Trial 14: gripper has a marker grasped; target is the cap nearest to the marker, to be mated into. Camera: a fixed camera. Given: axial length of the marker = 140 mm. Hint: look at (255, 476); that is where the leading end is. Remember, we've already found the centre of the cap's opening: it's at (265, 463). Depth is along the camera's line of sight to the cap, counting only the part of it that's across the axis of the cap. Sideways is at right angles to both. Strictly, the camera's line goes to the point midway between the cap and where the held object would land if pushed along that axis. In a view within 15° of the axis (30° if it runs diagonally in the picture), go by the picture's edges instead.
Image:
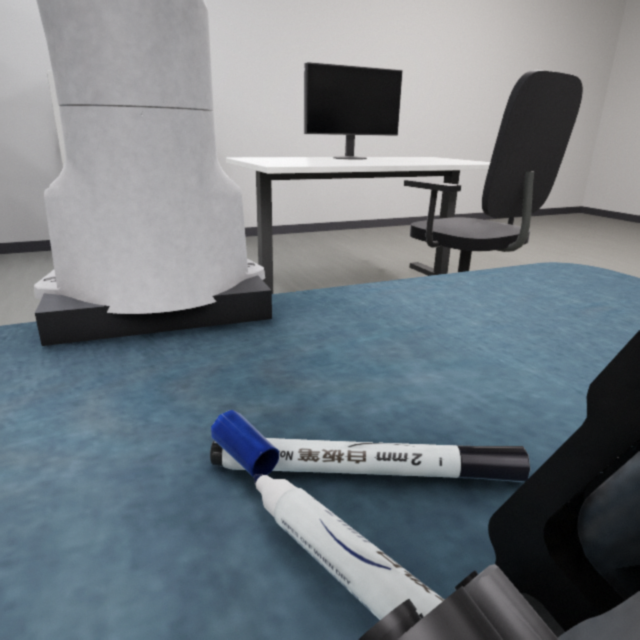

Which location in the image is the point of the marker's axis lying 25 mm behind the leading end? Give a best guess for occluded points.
(289, 505)
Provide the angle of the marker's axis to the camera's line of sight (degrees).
41
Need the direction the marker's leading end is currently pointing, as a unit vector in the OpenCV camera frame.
[-0.60, -0.17, 0.78]
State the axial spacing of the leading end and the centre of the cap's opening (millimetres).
2
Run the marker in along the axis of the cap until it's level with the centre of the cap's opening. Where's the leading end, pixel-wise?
(251, 472)
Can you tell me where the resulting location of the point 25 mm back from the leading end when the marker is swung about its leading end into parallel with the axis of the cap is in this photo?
(294, 515)
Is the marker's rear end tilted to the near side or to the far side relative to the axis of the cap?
Near side
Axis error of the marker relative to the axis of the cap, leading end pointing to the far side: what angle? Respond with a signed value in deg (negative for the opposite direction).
15
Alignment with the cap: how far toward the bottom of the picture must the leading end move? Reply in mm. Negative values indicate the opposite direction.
-7
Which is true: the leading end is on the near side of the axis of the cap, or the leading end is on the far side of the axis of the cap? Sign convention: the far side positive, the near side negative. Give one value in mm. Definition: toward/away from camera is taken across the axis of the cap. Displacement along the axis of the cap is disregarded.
-3
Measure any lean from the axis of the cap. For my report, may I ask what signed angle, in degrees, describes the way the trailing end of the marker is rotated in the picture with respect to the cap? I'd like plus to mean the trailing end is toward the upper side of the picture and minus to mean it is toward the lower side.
+3°
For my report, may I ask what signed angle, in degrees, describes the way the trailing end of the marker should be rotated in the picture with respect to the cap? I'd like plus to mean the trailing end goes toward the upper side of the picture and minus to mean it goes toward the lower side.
-3°
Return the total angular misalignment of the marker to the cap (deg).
16
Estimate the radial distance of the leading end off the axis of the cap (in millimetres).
7
